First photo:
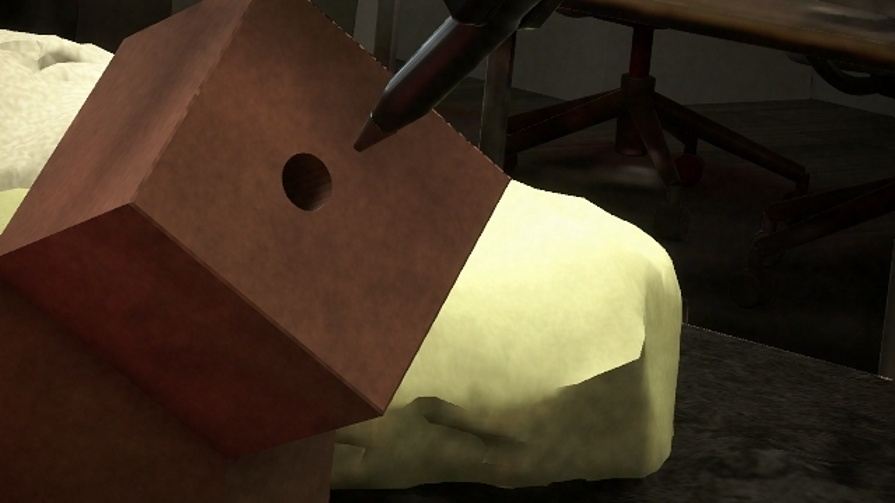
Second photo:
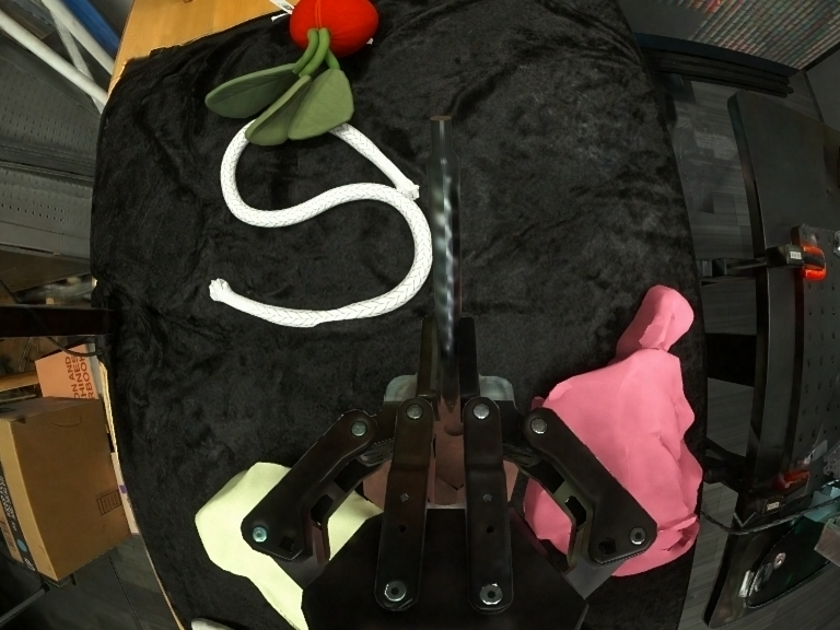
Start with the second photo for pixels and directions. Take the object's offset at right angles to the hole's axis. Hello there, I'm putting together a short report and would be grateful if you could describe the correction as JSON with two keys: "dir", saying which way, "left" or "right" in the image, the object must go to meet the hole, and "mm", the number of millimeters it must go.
{"dir": "right", "mm": 3}
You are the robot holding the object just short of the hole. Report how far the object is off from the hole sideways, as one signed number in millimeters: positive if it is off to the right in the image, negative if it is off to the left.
-3 mm
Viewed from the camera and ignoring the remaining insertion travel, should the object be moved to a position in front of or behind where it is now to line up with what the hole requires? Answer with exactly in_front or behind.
behind
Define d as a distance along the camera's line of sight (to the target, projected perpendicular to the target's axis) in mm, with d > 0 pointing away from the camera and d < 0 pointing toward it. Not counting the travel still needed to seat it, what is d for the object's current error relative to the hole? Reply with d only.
-4
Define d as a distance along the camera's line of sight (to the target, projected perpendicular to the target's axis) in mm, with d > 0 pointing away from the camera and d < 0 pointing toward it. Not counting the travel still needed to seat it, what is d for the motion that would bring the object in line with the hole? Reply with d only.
4
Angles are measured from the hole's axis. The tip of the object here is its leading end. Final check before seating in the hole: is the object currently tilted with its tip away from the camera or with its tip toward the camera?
It is tilted with its tip 21° away from the camera.
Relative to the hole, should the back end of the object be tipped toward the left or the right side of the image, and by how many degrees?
Toward the right side, 4 degrees
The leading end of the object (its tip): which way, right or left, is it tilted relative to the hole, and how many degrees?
Right, 4°
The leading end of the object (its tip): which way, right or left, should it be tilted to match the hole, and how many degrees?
Left, 4°
